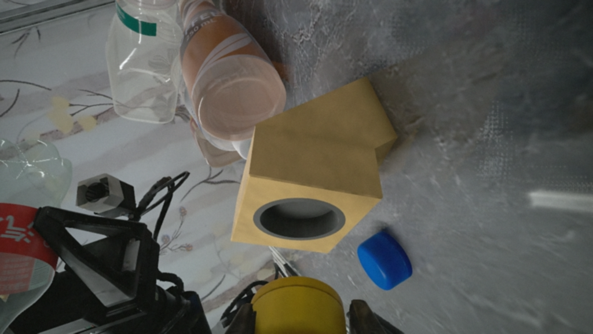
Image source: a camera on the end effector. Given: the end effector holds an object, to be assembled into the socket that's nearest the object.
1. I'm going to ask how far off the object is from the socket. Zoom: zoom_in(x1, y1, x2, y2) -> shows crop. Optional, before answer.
zoom_in(180, 104, 410, 334)
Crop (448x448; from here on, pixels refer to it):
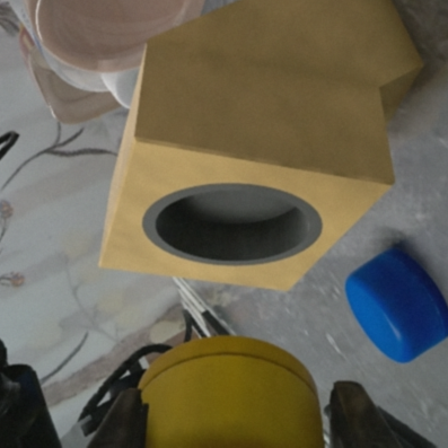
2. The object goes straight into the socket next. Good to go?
No. Swing the object's tail end 27.6° away from the camera, pivoting on its leading end. Shift the object 0.010 m away from the camera. Then slide it straight in.
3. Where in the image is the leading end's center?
(227, 401)
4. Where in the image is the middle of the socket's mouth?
(232, 229)
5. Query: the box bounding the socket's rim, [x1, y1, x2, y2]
[155, 190, 309, 261]
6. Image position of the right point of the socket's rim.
(308, 230)
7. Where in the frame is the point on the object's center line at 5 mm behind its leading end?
(227, 428)
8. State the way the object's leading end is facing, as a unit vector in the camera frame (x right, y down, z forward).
[0.00, -0.43, 0.90]
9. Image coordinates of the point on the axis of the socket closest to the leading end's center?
(229, 414)
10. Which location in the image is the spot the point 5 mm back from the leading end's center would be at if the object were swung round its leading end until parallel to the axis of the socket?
(226, 435)
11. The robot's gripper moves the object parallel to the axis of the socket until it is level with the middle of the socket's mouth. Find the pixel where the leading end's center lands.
(230, 207)
